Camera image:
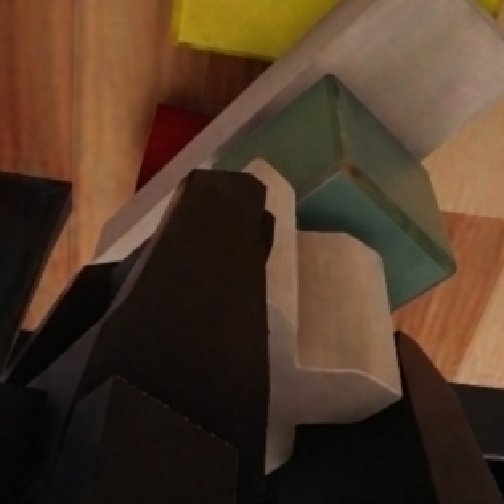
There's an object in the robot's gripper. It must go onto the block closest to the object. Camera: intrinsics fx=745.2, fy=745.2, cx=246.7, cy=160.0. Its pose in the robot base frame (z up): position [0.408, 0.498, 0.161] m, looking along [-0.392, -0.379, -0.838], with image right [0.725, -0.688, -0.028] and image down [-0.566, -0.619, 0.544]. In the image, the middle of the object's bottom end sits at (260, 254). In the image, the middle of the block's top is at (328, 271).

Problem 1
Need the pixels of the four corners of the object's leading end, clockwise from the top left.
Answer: (138, 252), (260, 152), (383, 257), (259, 340)
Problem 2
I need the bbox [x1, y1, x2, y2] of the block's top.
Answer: [195, 159, 463, 363]
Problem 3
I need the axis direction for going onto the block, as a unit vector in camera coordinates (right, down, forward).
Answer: [0.03, -0.54, 0.84]
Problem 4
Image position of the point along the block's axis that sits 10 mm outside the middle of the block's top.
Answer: (333, 317)
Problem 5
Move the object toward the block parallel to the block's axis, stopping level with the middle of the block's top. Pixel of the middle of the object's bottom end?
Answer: (260, 226)
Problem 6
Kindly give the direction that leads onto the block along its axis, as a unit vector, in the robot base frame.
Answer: [0.00, 0.00, -1.00]
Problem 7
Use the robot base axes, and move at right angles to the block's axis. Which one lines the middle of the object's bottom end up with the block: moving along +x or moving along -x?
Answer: +x
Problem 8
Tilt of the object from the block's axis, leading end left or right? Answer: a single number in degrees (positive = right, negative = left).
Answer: 1
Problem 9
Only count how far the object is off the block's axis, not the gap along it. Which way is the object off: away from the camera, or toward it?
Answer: toward
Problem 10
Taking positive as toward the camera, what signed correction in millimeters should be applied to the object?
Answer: -9 mm
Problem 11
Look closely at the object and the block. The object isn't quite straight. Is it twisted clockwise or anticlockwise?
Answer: anticlockwise
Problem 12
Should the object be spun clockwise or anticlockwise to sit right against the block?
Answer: clockwise
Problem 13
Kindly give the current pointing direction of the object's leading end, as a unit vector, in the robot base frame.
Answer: [0.03, 0.00, -1.00]
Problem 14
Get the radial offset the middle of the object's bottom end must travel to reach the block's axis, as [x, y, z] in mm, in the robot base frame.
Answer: [1.8, -13.6, 0.0]
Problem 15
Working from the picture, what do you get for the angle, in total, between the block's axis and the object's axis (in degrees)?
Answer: 1
